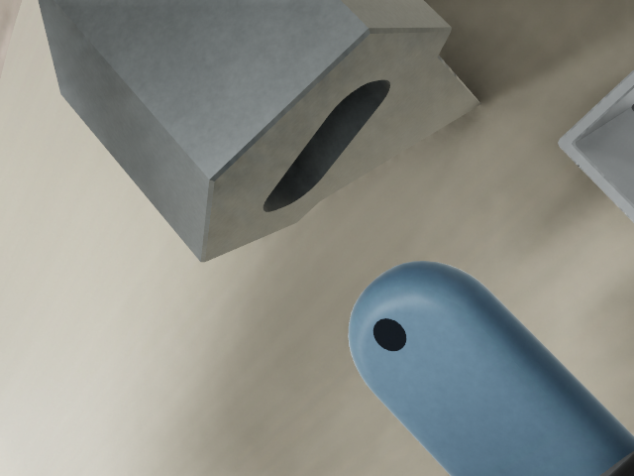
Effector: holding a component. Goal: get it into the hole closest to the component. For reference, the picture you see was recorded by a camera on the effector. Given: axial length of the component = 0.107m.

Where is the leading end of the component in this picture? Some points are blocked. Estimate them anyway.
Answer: [371, 282]
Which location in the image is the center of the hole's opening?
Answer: [325, 149]
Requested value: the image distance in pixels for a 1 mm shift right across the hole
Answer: 5.1
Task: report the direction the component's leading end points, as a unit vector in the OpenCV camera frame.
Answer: [-0.68, -0.72, 0.12]
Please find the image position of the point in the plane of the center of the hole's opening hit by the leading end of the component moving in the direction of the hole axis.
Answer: [282, 183]
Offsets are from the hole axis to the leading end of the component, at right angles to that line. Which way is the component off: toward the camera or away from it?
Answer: Toward the camera, 2.9 mm.
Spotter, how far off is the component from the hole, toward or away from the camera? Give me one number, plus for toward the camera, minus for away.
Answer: +2.9 mm
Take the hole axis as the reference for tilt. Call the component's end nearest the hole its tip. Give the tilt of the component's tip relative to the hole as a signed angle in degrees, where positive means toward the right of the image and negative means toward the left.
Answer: -2°
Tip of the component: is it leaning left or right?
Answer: Left.
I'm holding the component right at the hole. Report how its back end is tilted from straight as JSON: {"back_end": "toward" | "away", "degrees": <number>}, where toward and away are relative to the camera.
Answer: {"back_end": "away", "degrees": 5}
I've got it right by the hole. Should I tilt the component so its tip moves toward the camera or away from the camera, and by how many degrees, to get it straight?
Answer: Tip away from the camera, 5°
